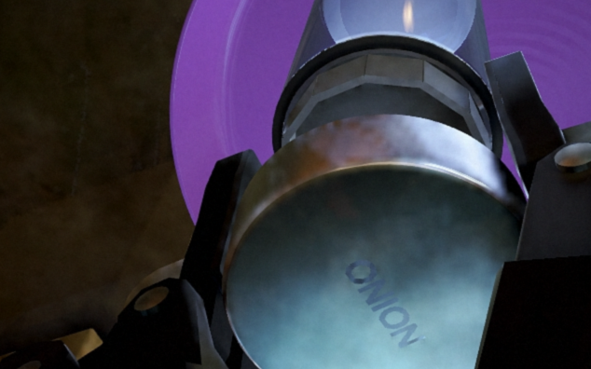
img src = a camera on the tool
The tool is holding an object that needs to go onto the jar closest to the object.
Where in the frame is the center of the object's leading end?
[382, 246]
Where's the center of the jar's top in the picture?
[383, 171]
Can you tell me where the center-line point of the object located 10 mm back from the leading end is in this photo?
[383, 289]
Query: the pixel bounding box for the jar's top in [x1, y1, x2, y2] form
[279, 75, 490, 257]
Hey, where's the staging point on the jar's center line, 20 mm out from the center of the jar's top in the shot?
[377, 237]
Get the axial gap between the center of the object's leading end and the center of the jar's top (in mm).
27.1 mm
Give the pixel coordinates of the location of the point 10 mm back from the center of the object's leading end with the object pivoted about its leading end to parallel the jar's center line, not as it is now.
[378, 290]
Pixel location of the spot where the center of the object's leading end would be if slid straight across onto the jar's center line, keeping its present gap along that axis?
[374, 265]
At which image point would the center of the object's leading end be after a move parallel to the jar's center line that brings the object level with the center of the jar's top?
[389, 154]
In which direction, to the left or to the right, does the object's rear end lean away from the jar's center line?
Right
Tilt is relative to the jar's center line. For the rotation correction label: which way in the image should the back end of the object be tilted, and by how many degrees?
Left, 4.0°
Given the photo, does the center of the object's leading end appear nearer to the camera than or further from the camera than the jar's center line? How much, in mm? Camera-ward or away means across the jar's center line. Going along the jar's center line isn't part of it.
Nearer, 3.6 mm
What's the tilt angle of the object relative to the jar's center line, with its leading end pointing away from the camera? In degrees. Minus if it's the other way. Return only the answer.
0.9
